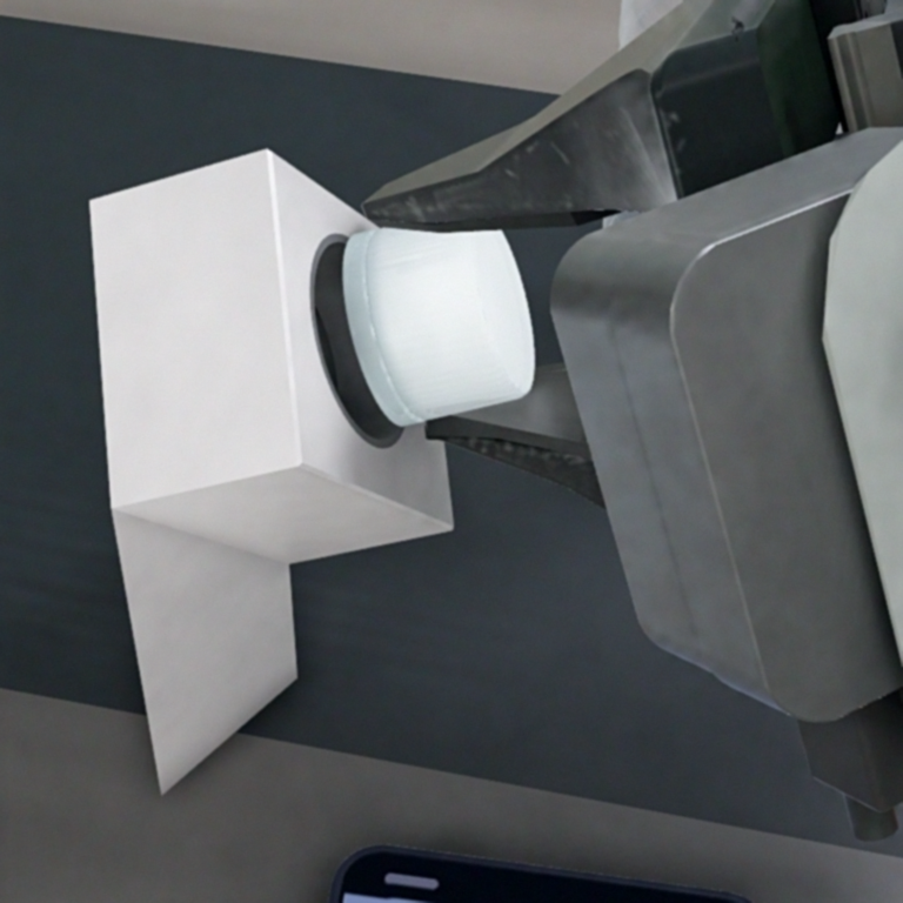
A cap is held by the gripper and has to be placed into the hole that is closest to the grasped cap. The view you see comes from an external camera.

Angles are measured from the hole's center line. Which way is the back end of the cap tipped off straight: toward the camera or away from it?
The back end is tipped away from the camera.

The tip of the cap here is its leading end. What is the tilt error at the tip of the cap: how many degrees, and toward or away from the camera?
5° toward the camera
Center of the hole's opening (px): (362, 340)
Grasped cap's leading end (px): (381, 330)
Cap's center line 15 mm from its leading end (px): (470, 308)
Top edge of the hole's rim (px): (336, 239)
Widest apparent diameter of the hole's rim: 203 px
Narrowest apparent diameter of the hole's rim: 79 px
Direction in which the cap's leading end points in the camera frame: [-0.94, 0.21, 0.27]
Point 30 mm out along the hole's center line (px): (537, 297)
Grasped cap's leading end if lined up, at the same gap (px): (379, 336)
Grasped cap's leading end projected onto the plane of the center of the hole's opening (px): (364, 334)
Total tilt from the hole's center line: 5 degrees
